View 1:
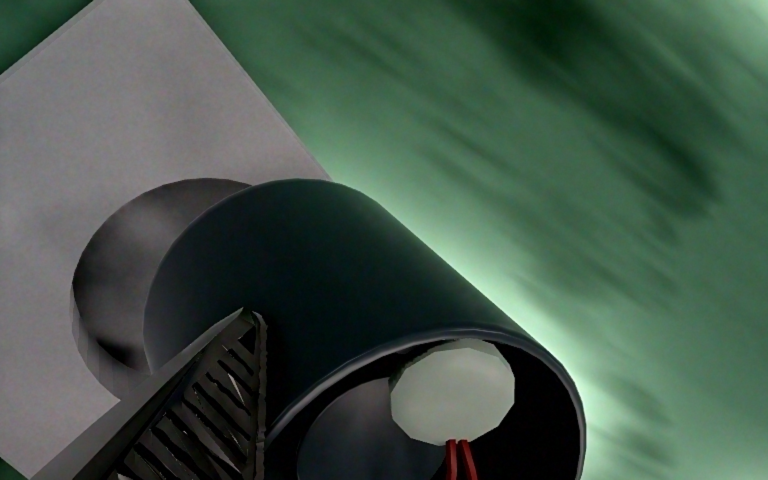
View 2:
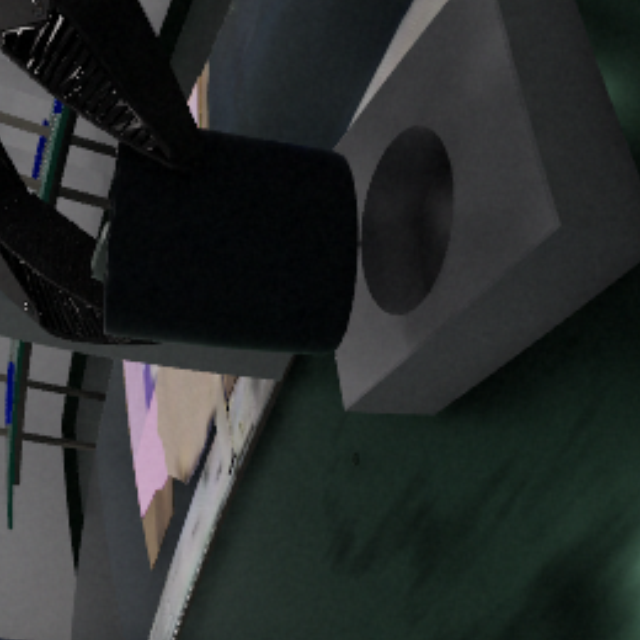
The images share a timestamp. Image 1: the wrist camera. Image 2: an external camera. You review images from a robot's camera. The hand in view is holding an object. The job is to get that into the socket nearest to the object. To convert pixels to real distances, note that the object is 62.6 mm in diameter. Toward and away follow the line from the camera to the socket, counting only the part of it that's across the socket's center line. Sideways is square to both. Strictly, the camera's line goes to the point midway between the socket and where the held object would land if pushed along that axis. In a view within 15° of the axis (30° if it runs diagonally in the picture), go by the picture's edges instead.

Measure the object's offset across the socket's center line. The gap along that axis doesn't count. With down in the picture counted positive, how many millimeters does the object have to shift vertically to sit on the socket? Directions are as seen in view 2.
-15 mm
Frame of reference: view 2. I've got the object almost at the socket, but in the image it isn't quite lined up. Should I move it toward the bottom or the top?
top
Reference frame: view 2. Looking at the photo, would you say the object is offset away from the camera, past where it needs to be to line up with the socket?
No
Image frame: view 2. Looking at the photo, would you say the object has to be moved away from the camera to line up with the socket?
Yes
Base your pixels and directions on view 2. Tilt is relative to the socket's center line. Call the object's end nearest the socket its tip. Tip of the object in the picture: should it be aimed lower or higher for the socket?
lower
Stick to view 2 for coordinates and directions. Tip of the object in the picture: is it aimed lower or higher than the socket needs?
higher
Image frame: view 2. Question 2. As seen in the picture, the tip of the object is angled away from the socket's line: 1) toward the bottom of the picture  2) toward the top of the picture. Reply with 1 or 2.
2
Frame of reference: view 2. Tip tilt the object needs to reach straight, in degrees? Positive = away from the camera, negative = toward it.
+8°
